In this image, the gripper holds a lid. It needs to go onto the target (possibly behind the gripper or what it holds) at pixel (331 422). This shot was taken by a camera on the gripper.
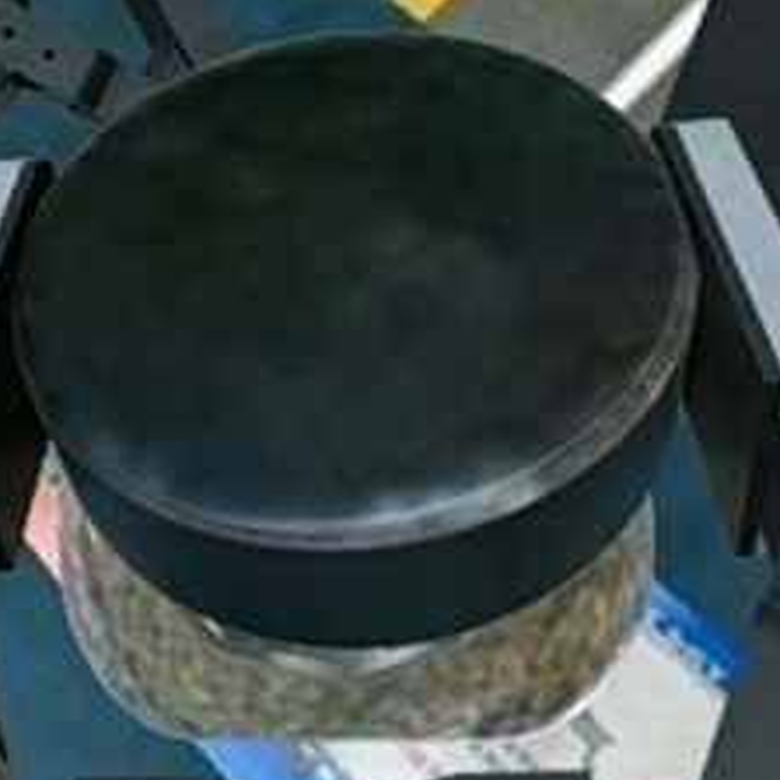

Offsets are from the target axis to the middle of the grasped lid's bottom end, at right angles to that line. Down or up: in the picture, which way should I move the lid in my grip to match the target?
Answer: down
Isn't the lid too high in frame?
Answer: Yes
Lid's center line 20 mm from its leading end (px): [344, 229]
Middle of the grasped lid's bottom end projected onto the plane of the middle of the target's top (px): [368, 411]
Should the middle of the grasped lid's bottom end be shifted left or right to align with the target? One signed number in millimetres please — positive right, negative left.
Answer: -4.6
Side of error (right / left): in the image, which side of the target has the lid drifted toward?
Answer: Right
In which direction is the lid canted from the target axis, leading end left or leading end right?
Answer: Right
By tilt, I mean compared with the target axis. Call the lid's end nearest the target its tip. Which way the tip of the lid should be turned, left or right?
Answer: It should be turned to the left.
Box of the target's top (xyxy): [99, 209, 567, 677]
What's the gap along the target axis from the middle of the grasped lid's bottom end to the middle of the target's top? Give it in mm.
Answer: Hard to tell when looking along the axis: probably 10 to 26 mm. A side view would help.
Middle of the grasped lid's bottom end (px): [362, 358]
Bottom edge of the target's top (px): [333, 680]
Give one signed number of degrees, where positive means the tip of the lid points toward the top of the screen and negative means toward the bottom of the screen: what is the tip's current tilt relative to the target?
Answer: -21
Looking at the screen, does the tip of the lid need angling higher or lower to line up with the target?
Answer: Higher
